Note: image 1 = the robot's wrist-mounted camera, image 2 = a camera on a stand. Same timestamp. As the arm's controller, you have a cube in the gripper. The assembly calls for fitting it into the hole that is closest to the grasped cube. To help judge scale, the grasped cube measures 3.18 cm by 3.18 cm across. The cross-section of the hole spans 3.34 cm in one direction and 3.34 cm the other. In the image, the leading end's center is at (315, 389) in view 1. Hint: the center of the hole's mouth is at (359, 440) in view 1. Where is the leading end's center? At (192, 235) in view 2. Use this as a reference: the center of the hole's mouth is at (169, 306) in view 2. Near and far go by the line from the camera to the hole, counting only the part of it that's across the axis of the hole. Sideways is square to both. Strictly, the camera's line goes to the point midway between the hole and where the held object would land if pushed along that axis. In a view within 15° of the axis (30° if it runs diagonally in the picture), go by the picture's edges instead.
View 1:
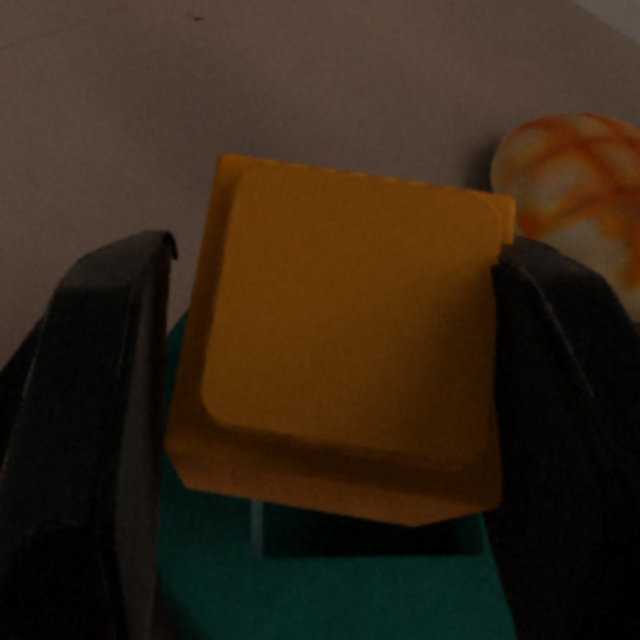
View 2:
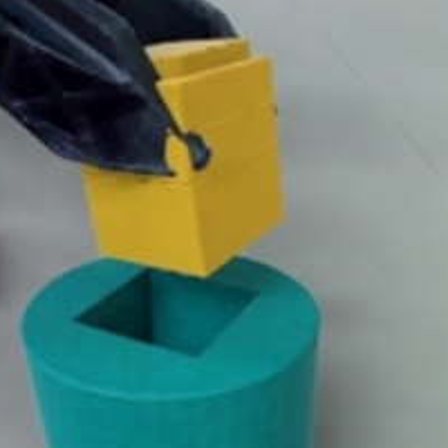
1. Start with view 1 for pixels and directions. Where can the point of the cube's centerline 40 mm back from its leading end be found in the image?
(351, 310)
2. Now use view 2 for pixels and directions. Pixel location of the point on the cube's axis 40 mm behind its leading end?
(169, 61)
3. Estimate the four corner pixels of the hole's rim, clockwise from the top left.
(71, 320), (148, 267), (260, 292), (197, 358)
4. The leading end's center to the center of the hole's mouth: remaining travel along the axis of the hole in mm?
15.9 mm
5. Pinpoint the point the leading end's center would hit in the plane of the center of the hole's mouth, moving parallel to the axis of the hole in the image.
(193, 298)
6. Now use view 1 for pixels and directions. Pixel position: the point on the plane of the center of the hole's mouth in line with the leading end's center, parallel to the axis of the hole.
(316, 420)
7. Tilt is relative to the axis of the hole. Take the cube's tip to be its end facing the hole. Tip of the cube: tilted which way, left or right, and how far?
5.7° to the left
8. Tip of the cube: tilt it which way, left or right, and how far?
5.7° to the right
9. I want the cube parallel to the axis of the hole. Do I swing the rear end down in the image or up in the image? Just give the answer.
Up
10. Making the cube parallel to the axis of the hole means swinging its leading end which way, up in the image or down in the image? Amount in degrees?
Down, 6.8 degrees
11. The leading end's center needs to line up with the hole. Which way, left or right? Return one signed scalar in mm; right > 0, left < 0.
+6.4
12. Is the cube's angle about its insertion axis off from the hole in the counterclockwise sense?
No.
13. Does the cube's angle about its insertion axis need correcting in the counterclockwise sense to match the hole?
Yes.
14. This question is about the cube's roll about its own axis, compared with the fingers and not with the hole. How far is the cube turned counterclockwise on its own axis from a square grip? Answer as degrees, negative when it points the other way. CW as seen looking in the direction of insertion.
-9.2
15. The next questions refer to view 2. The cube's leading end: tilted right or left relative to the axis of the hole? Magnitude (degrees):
Right, 8.8 degrees
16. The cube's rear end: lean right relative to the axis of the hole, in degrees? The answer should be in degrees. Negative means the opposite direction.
-8.8
